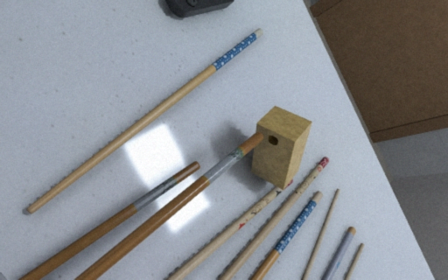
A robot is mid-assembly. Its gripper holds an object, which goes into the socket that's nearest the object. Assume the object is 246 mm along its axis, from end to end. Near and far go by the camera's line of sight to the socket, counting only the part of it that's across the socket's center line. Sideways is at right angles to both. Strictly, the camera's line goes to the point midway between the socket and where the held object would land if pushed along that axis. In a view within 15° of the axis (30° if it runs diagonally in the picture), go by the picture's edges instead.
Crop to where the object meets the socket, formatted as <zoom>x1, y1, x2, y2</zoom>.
<zoom>200, 90, 300, 190</zoom>
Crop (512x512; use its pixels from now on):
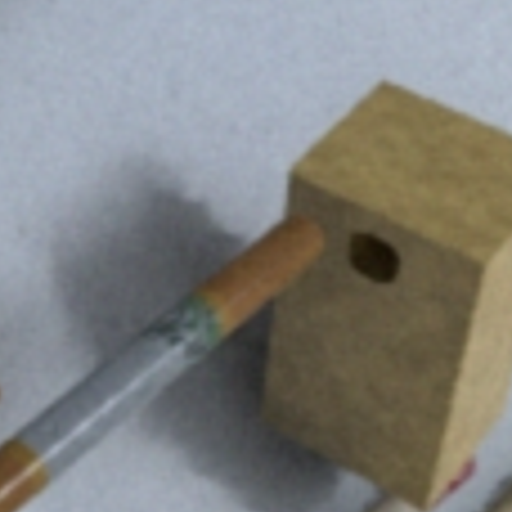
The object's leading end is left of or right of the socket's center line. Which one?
Left
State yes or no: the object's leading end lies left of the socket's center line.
Yes
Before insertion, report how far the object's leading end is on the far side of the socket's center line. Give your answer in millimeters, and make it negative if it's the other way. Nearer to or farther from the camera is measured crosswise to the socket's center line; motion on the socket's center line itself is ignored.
-1.6
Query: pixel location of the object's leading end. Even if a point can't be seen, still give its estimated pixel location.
(306, 233)
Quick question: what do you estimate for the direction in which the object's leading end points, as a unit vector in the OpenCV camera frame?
[0.66, -0.49, 0.57]
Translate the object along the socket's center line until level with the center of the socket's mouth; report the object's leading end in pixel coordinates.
(331, 208)
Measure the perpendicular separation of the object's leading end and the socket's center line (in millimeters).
9.3 mm
